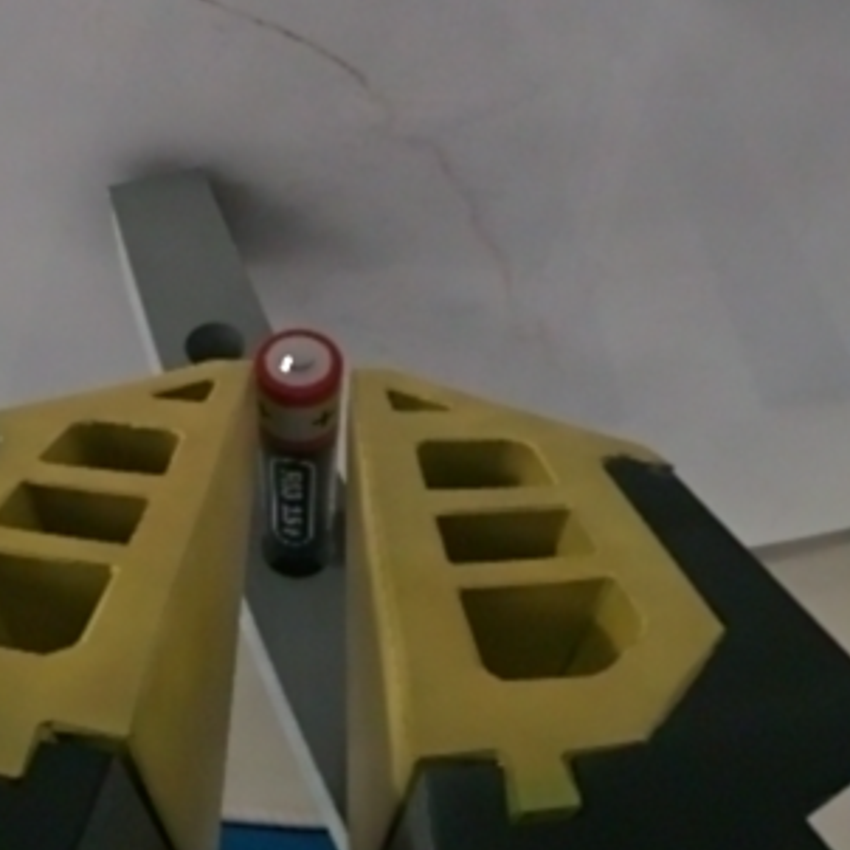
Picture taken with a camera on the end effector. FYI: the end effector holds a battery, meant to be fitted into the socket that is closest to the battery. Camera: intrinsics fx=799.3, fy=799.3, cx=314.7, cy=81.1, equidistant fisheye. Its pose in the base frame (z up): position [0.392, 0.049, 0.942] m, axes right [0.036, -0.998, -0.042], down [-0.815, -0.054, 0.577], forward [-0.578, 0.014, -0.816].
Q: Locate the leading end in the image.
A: (298, 530)
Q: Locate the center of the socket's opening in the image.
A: (297, 546)
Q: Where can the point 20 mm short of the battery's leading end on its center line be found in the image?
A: (298, 466)
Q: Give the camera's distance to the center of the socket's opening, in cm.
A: 13.0 cm
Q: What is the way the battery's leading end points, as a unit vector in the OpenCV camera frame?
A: [-0.02, 0.85, 0.52]
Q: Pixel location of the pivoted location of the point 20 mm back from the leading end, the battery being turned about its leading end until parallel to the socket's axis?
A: (301, 475)
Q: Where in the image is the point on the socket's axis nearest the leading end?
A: (297, 539)
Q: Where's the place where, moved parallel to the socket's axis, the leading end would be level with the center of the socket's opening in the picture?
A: (298, 537)
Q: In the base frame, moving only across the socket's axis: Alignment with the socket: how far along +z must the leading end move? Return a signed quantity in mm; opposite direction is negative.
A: 1.5
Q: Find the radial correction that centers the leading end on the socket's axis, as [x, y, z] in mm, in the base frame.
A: [0.0, 0.1, 1.5]
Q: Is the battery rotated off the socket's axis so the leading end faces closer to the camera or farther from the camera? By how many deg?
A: 4° closer
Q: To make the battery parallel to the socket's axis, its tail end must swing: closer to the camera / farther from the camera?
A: closer
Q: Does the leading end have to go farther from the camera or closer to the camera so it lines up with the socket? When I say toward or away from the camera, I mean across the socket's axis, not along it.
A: closer
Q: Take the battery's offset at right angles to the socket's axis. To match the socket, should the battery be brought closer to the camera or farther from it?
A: Closer
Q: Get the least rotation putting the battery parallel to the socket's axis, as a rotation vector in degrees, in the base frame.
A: [0, -4, -1]
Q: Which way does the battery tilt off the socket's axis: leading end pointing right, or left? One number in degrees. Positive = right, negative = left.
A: 1
